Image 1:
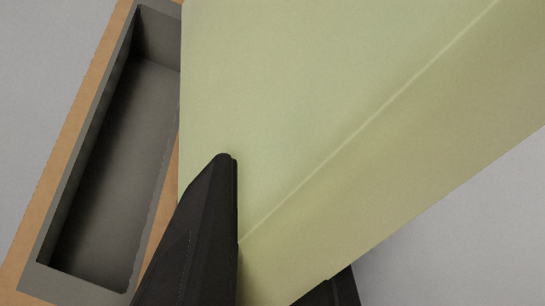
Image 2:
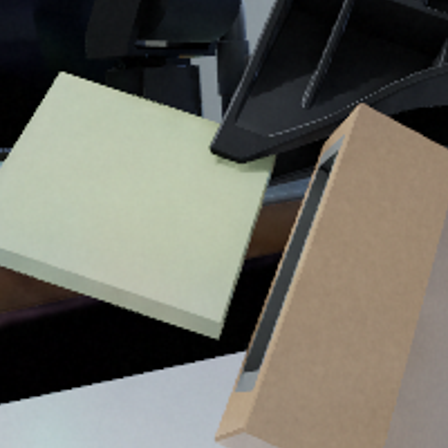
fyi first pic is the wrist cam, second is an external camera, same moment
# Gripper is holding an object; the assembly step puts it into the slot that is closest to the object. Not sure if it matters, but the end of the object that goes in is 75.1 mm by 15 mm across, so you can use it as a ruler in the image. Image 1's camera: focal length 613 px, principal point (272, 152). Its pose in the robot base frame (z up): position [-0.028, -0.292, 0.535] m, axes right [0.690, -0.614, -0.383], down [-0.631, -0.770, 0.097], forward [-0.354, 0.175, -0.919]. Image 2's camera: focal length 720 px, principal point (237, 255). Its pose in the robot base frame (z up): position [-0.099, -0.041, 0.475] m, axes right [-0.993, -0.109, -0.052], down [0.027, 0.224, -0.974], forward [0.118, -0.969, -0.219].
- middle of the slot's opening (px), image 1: (133, 122)
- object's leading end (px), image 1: (212, 140)
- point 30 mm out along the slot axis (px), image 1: (157, 12)
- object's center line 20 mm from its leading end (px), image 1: (269, 74)
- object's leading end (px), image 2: (250, 235)
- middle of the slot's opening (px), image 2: (292, 257)
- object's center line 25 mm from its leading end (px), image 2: (174, 213)
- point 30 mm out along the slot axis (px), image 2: (200, 211)
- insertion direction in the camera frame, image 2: [0.89, 0.44, 0.15]
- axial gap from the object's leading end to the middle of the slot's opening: 11.2 mm
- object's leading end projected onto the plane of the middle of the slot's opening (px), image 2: (281, 250)
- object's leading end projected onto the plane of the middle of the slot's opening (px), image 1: (199, 174)
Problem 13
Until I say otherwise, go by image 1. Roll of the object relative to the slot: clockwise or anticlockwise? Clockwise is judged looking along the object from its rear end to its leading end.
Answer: anticlockwise
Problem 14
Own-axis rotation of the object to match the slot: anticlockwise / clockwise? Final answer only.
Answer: clockwise
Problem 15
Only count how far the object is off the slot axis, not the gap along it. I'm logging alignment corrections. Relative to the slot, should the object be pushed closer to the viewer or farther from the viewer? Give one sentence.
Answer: It should be pushed farther from the viewer.
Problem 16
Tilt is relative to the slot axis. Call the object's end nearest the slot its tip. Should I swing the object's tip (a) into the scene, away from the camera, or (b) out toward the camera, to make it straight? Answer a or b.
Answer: a
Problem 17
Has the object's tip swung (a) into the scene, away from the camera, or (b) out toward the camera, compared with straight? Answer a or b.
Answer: b
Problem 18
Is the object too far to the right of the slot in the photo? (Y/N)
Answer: Y
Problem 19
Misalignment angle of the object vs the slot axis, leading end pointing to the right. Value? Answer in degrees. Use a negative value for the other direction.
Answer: -15
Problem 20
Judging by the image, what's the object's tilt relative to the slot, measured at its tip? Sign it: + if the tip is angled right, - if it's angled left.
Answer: -15°
